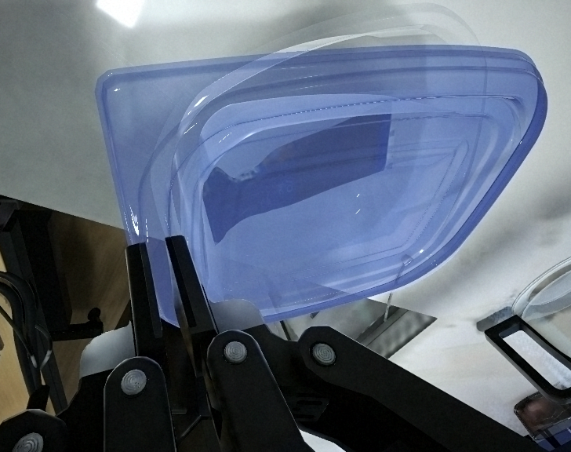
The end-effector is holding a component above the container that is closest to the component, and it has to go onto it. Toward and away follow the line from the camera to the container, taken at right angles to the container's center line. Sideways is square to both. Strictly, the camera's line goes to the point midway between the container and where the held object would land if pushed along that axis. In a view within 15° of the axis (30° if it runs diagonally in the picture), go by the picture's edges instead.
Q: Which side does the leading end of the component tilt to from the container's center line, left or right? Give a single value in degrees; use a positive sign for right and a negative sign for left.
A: -1
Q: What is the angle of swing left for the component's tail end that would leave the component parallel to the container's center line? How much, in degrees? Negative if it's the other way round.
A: 1
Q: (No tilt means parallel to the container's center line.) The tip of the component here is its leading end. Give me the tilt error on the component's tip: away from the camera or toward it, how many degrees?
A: Toward the camera, 6°
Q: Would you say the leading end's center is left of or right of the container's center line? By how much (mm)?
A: left, 1 mm
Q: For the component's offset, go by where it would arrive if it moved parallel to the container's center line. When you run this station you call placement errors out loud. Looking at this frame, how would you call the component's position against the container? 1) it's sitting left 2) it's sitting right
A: 1
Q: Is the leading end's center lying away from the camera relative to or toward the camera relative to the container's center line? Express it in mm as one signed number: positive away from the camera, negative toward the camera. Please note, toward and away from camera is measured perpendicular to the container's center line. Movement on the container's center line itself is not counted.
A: -22
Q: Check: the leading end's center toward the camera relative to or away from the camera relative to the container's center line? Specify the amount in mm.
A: toward, 22 mm
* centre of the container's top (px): (350, 227)
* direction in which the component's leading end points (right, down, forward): [-0.28, -0.63, 0.72]
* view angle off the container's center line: 50°
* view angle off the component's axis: 53°
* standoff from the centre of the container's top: 9 mm
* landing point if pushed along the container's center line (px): (326, 204)
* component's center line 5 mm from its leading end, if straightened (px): (343, 224)
